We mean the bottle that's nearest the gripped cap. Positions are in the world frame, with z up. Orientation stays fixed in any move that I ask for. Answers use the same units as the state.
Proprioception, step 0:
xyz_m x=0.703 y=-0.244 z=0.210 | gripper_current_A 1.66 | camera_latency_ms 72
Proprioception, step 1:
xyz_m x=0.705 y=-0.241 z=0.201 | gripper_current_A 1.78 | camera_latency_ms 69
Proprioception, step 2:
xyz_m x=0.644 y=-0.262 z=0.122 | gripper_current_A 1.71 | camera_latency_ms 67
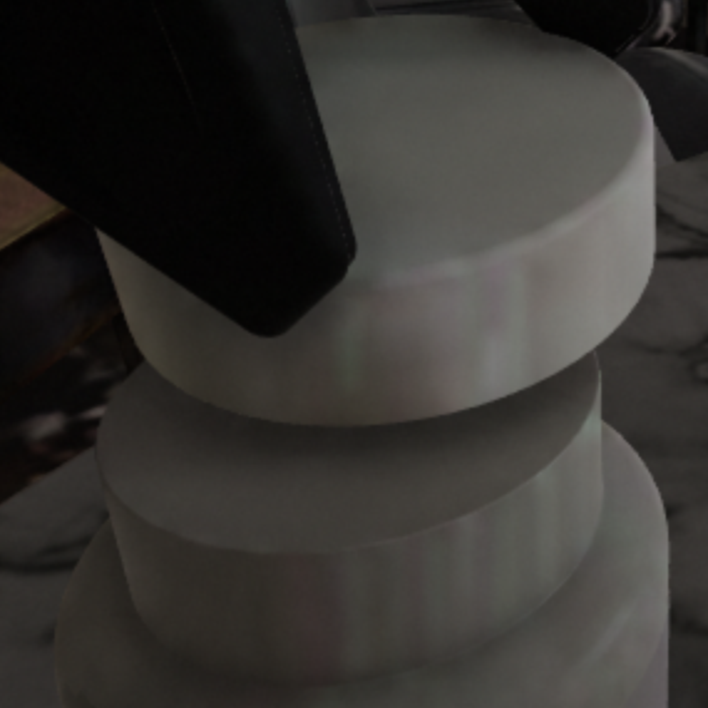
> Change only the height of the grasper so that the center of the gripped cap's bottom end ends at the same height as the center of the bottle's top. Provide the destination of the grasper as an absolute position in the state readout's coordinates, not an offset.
x=0.644 y=-0.262 z=0.117
